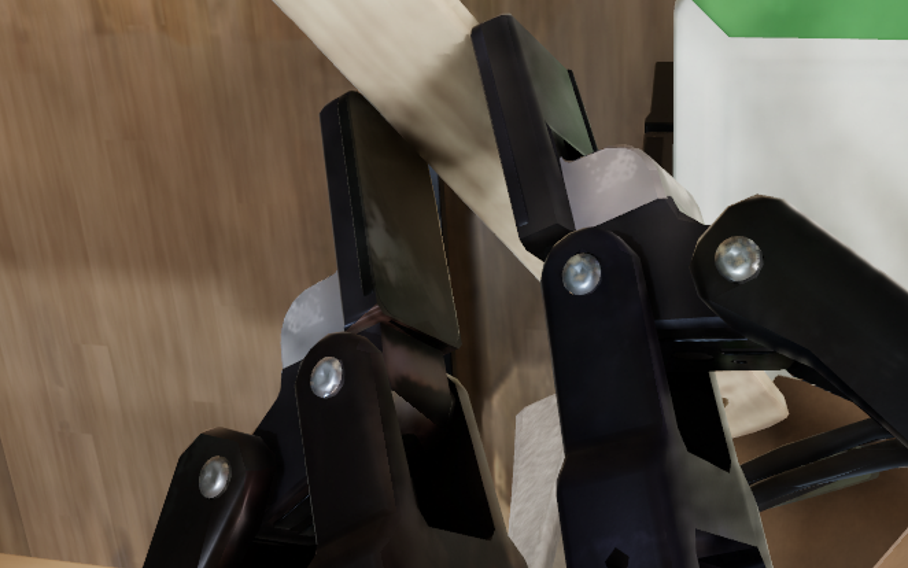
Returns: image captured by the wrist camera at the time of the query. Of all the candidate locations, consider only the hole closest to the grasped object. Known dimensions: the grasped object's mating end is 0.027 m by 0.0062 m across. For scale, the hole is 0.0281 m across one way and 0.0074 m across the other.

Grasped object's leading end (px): (738, 426)
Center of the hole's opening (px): (808, 478)
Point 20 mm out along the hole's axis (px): (778, 450)
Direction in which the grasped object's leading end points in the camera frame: [0.49, 0.62, 0.61]
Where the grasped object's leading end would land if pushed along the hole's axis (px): (741, 428)
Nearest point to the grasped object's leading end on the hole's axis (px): (805, 475)
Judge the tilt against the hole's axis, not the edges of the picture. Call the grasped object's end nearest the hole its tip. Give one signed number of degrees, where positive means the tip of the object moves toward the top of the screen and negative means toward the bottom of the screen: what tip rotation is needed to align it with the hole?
1.5
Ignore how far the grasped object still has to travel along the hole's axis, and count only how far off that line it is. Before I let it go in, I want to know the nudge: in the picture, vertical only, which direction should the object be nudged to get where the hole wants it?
Down
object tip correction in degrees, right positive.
3.3
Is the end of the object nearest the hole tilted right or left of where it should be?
left
